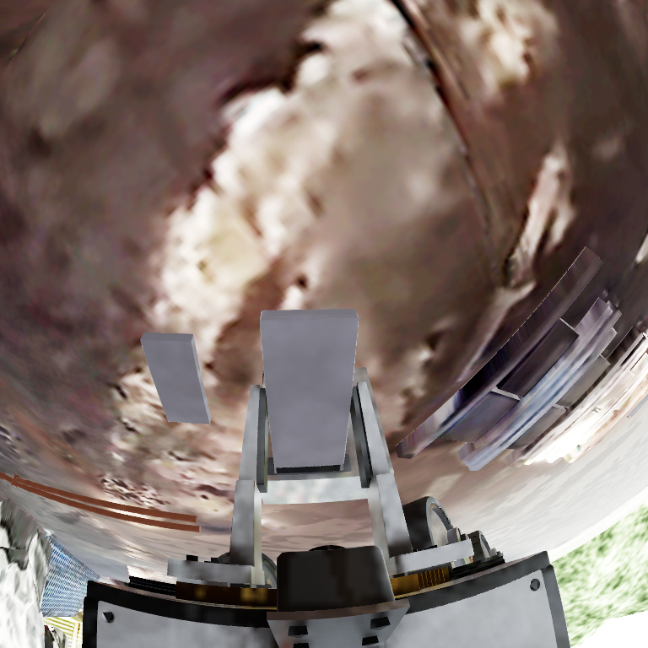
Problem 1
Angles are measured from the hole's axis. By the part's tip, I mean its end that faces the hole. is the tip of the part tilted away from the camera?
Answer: no
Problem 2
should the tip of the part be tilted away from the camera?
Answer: yes
